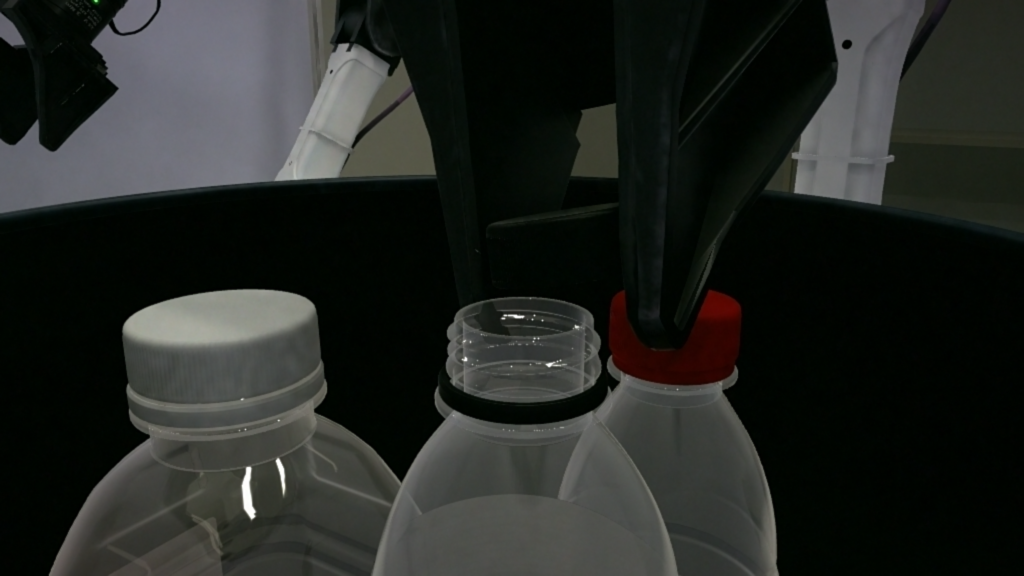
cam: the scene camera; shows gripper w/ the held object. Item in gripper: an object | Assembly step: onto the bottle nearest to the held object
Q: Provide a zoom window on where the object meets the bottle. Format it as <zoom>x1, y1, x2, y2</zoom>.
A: <zoom>310, 0, 750, 440</zoom>
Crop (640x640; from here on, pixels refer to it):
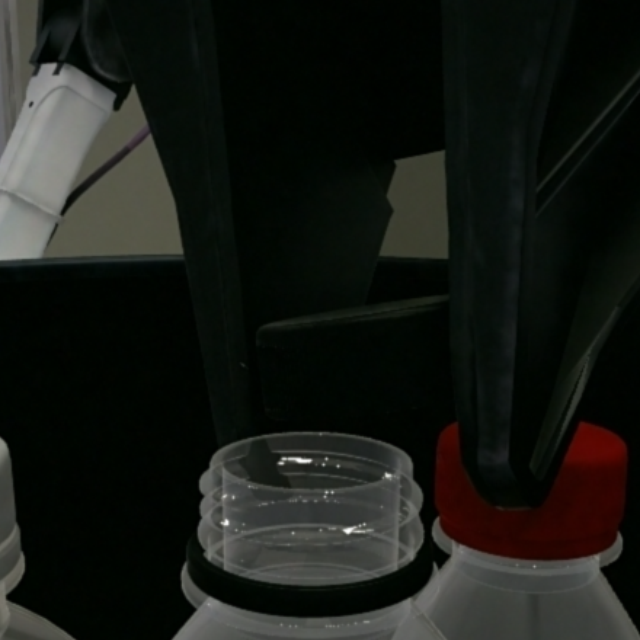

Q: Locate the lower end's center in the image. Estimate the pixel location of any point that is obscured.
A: (380, 397)

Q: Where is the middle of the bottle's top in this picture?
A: (311, 459)

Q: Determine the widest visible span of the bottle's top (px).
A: 202 px

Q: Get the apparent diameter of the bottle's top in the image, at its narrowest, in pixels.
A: 61 px

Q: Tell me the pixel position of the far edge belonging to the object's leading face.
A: (380, 384)

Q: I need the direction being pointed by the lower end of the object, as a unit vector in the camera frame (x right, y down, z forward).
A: [0.15, 0.98, 0.13]

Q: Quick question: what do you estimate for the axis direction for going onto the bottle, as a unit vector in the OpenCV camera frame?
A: [0.00, 0.96, 0.27]

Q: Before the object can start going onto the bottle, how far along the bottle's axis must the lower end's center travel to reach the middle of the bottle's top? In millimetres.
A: 5.2 mm

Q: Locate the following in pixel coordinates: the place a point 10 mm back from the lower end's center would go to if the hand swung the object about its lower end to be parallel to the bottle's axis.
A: (382, 321)

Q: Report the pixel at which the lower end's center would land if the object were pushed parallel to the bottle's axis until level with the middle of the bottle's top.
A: (379, 435)

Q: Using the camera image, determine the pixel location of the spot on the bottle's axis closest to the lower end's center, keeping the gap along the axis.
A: (311, 418)

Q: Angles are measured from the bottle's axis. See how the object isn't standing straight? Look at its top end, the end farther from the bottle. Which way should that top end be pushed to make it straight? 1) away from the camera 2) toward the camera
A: 2

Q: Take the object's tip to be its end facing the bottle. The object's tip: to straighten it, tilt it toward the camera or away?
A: Away, by 7°.

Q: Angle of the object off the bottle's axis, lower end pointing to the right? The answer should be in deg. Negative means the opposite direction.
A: 9

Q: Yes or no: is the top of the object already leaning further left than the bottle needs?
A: yes

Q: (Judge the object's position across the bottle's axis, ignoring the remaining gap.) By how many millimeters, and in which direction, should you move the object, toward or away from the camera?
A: 10.4 mm toward the camera

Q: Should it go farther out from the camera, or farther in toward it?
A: Farther in toward the camera, 10.4 mm.
